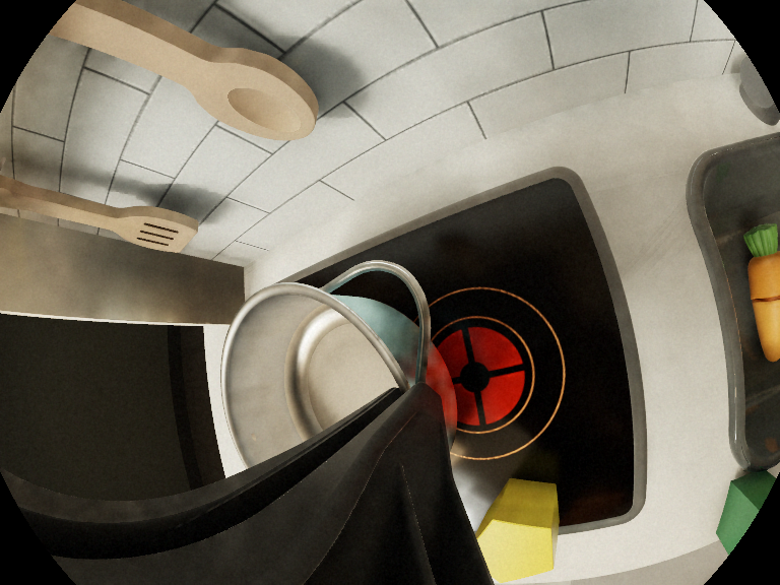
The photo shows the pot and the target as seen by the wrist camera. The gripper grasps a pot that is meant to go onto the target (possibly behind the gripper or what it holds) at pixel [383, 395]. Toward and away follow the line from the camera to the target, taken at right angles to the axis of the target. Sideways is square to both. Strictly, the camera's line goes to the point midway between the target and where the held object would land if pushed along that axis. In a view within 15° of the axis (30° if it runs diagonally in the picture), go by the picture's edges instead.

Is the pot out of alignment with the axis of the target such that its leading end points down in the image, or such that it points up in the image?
up
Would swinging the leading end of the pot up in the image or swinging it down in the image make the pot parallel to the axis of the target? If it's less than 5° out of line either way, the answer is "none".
down
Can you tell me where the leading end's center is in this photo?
[363, 398]
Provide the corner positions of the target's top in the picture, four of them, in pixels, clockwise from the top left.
[248, 303], [565, 173], [632, 513], [279, 497]
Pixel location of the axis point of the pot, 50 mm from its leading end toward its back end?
[295, 429]
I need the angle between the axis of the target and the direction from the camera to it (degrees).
34°
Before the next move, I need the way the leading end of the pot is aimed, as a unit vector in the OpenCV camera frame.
[0.50, 0.02, 0.87]
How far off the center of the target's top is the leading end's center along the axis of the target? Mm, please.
17.3 mm
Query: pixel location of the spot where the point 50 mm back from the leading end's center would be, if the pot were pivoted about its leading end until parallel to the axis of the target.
[292, 416]
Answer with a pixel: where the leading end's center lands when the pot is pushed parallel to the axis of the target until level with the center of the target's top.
[380, 393]
